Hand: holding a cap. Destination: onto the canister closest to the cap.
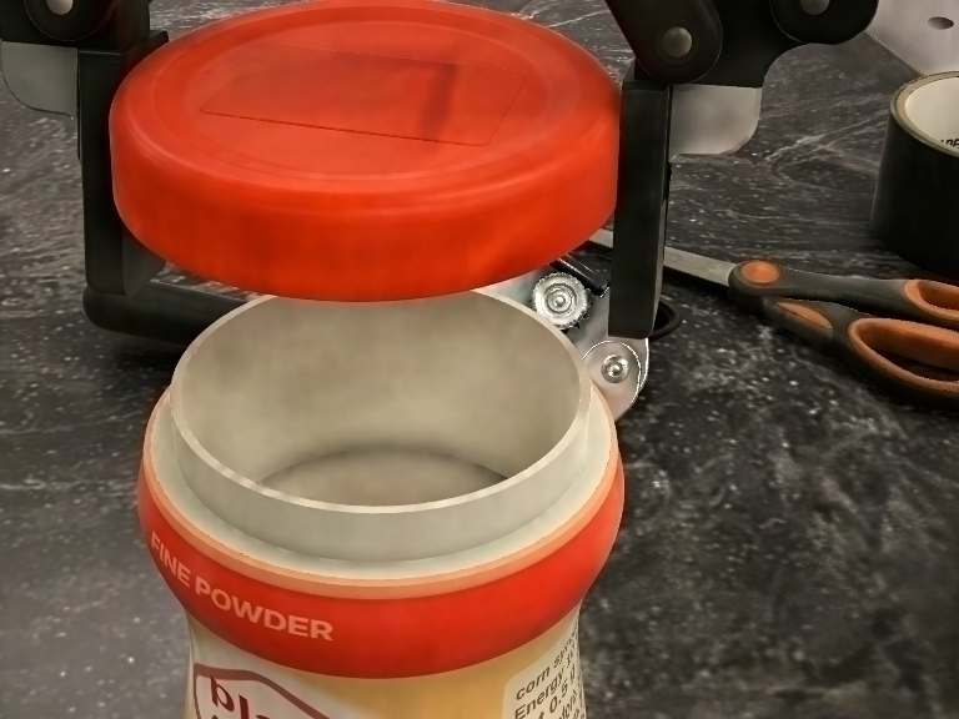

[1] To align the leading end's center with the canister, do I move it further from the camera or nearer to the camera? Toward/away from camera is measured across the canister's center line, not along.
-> nearer
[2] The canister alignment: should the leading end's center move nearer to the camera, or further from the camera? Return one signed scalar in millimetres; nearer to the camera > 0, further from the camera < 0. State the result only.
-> 8
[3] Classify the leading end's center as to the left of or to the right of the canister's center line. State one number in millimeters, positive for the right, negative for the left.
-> -1
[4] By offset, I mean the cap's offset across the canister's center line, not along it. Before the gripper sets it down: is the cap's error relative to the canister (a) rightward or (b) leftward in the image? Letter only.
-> b
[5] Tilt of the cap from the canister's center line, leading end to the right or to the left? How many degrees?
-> 1° right
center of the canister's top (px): x=381, y=380
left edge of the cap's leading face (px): x=112, y=177
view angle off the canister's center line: 56°
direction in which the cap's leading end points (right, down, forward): [-0.01, 0.84, 0.54]
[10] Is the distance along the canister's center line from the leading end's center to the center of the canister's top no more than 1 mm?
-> no
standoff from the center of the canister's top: 31 mm
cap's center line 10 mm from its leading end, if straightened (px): x=368, y=111
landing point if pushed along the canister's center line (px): x=371, y=351
